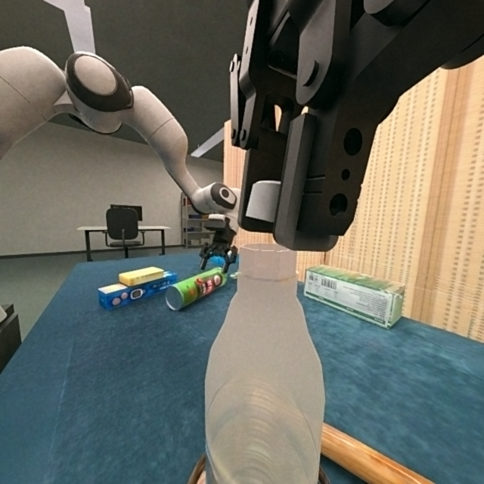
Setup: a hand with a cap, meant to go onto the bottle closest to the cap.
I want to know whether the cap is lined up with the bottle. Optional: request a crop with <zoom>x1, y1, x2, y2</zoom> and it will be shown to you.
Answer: <zoom>170, 130, 340, 300</zoom>
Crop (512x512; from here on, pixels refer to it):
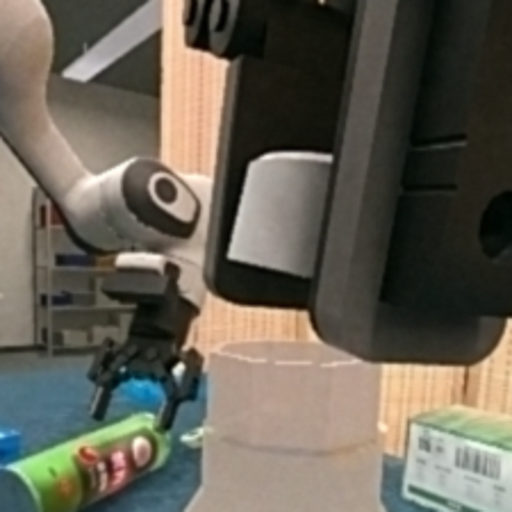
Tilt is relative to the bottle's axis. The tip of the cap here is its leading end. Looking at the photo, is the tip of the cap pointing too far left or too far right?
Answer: It's pointing too far left.
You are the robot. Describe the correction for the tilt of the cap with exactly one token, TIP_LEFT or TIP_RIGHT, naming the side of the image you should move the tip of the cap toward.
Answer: TIP_RIGHT
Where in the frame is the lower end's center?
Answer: (332, 282)
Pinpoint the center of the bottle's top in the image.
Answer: (293, 350)
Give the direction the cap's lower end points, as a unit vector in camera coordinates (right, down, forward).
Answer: [-0.23, 0.96, 0.14]
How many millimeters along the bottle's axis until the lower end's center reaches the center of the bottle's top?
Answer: 10 mm
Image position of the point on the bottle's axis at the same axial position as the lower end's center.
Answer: (296, 281)
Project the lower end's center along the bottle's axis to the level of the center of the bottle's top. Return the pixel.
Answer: (328, 351)
